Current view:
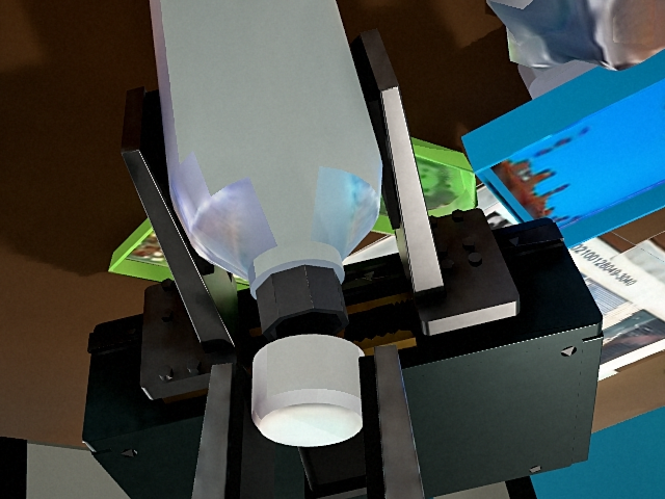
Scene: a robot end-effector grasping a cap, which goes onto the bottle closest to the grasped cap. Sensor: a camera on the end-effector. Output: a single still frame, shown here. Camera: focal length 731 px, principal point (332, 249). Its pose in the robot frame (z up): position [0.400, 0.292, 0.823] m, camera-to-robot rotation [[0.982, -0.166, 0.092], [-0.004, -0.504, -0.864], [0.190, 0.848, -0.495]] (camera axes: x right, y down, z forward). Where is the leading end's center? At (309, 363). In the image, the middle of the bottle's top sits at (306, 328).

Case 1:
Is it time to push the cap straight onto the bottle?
No. Tilt the cap's back end 8 degrees right and 8 degrees to the far side, pivoting on its leading end. Shift the cap 4.8 mm to the near side. Then slide it straight on.
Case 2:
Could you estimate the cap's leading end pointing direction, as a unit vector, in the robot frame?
[0.15, -0.13, -0.98]
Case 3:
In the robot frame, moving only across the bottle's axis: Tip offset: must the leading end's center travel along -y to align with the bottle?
No
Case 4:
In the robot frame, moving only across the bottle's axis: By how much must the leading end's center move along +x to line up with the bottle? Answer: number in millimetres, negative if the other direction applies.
0.5
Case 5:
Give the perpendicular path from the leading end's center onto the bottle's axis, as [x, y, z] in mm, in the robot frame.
[0.5, 4.8, 0.0]
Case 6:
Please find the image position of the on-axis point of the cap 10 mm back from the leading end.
(310, 411)
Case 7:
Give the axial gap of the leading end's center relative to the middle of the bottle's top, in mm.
5.2
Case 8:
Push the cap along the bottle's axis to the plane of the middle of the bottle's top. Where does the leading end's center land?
(304, 338)
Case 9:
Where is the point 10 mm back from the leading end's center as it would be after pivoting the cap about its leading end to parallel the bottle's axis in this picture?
(318, 412)
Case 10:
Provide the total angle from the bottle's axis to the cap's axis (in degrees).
11
